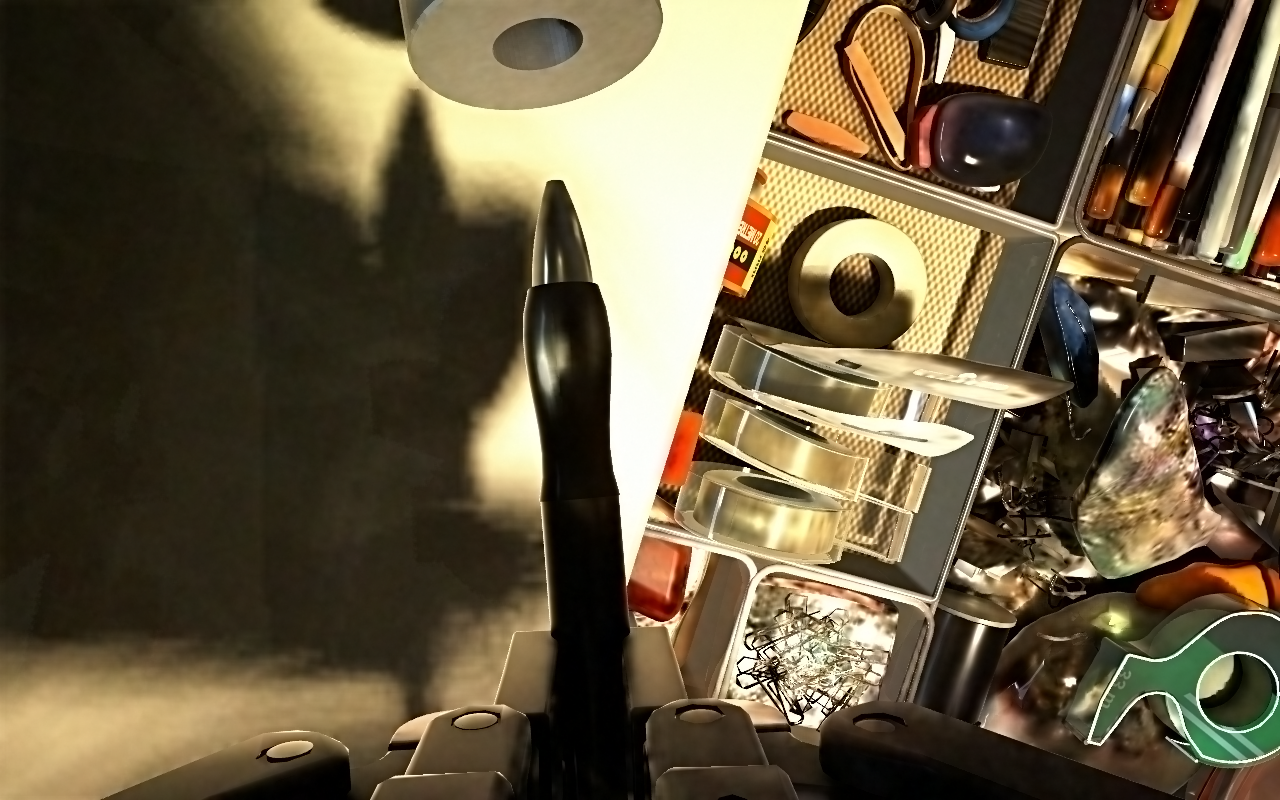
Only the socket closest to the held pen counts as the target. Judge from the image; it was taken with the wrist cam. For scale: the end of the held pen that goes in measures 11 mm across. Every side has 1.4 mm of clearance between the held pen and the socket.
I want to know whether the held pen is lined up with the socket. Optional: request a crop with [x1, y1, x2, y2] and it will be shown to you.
[220, 0, 780, 560]
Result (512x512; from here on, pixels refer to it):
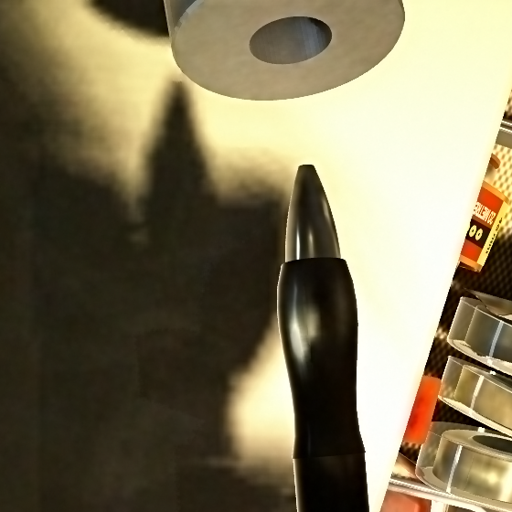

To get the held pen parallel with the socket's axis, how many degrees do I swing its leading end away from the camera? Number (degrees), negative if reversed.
+9

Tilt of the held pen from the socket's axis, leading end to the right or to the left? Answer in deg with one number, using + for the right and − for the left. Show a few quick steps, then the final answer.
Leading end at (306, 164)
50 mm back along its center line: (328, 467)
If it were straight, that would be at (363, 459)
The difference has a component of 36.8 px to the left
At about 6.33 px/mm, that's 36.8 / 6.33 = 5.8 mm
Its tail end leans asin(5.8 / 50) = 7° that way, so its leading end points to the right
Answer: +7

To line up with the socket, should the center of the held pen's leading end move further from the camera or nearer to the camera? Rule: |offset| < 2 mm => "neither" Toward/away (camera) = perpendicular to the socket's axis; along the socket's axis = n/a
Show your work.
Leading end at (306, 164), socket at (290, 41)
Gap along the axis ≈ 19.1 mm
Pushed straight in, it lands at (286, 62)
Its miss has a component of 19.9 px further from the camera
Scale that way ≈ 3.25 px/mm
Offset = 19.9 / 3.25 = 6.1 mm
Answer: nearer

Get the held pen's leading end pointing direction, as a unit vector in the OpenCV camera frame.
[-0.08, -0.99, 0.07]

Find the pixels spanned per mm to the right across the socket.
6.1

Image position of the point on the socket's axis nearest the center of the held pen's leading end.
(311, 147)

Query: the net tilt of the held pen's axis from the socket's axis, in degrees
11
